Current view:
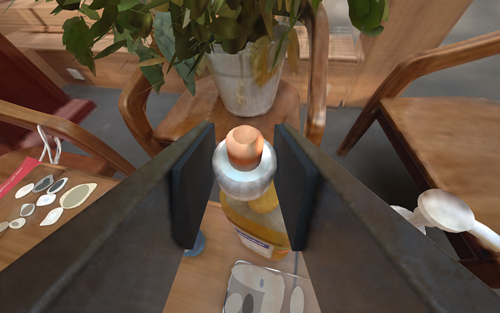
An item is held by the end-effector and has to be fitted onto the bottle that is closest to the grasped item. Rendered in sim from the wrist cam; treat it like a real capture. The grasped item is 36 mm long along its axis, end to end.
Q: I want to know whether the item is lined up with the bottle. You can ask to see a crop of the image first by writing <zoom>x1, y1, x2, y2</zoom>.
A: <zoom>150, 120, 290, 260</zoom>
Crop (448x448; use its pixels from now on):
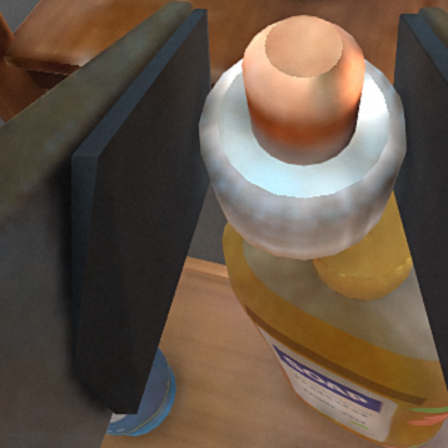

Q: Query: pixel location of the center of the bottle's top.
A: (362, 221)

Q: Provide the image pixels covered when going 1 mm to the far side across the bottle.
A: 4.2

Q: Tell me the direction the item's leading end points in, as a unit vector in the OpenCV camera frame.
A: [-0.03, 0.50, 0.86]

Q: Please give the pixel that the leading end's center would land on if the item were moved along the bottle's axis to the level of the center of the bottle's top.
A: (315, 235)

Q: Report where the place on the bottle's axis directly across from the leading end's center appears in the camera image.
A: (362, 155)

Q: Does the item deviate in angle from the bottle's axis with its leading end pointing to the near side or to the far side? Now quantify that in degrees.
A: 5° to the far side

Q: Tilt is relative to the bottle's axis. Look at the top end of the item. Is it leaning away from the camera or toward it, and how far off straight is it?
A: Toward the camera, 5 degrees

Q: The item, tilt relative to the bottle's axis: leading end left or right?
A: Left

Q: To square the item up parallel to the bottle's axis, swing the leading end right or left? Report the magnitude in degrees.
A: 5° right

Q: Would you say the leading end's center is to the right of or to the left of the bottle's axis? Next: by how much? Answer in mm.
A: 10.6 mm left

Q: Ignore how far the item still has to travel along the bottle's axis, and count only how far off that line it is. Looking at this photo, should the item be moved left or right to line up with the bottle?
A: It should be moved right.
